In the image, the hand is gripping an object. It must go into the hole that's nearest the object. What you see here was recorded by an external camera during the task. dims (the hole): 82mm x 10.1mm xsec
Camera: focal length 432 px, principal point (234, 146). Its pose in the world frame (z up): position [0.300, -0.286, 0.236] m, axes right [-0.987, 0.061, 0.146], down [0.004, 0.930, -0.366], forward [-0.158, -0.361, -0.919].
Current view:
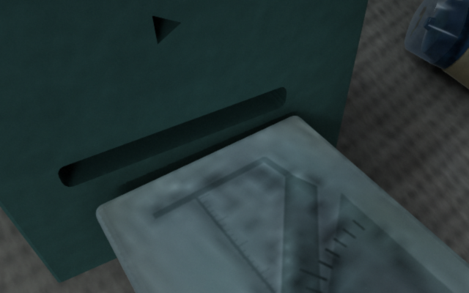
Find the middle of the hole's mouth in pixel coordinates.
(182, 134)

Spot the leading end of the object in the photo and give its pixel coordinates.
(204, 160)

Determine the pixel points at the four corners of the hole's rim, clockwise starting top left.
(54, 169), (287, 85), (285, 105), (65, 189)

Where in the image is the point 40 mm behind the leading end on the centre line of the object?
(272, 245)

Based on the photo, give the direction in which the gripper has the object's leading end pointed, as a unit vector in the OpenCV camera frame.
[-0.53, -0.59, 0.61]

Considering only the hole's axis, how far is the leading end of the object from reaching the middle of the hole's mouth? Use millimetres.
8 mm

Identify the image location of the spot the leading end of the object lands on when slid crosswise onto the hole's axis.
(191, 149)

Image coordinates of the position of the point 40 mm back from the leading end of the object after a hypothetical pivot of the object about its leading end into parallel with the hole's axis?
(261, 254)

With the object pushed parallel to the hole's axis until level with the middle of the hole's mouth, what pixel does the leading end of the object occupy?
(195, 145)

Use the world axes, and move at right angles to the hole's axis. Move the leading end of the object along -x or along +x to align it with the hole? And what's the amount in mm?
+x, 5 mm

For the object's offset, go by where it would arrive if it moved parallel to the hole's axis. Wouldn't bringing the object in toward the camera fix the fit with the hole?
Yes

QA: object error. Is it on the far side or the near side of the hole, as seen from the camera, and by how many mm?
Far side, 8 mm

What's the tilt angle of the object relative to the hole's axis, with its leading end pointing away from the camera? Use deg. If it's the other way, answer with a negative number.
+1.0

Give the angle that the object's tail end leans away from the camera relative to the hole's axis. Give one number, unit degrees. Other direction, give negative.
-1.0

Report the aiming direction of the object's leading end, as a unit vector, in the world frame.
[0.43, -0.80, -0.42]

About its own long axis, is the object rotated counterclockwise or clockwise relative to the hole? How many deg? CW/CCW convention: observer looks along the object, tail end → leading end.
clockwise, 1.2°

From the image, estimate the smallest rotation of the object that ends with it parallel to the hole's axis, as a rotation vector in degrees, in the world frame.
[-3, 1, -5]

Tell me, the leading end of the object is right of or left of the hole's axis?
right

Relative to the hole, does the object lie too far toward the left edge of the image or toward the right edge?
It lies too far toward the right edge.
